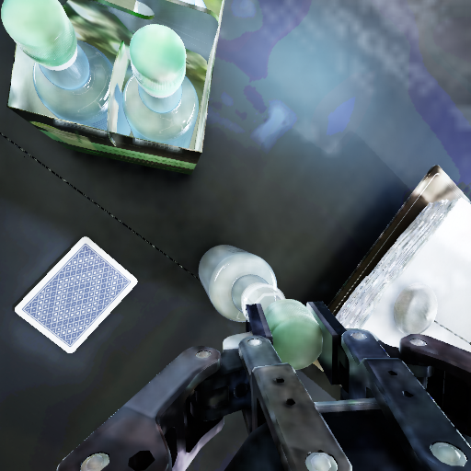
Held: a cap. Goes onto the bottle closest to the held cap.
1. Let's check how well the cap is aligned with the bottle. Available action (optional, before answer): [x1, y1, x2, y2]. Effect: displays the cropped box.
[230, 280, 330, 380]
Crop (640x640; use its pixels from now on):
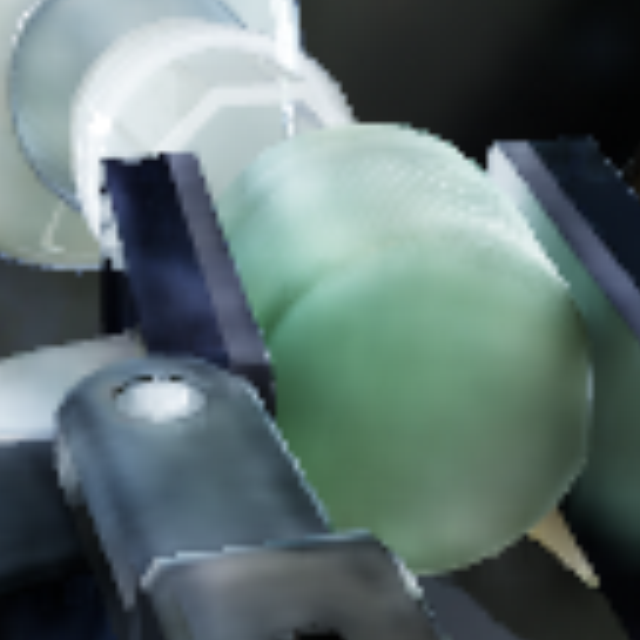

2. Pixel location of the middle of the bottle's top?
[261, 205]

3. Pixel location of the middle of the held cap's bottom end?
[354, 280]

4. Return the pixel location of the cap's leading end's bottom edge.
[348, 435]

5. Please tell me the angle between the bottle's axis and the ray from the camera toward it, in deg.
22

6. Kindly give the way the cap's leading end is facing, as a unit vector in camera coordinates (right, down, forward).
[-0.07, -0.18, 0.98]

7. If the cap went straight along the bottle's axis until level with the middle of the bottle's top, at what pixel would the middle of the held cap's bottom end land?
[304, 236]

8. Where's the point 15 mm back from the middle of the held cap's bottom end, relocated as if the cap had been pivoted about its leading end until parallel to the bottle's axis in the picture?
[427, 344]

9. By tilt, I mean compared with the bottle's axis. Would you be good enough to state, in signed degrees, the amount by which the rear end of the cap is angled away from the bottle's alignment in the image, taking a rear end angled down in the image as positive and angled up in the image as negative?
+8°

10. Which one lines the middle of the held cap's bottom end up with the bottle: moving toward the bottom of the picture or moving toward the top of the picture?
up

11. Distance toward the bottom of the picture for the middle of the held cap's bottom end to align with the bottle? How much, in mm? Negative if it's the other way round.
-2.6
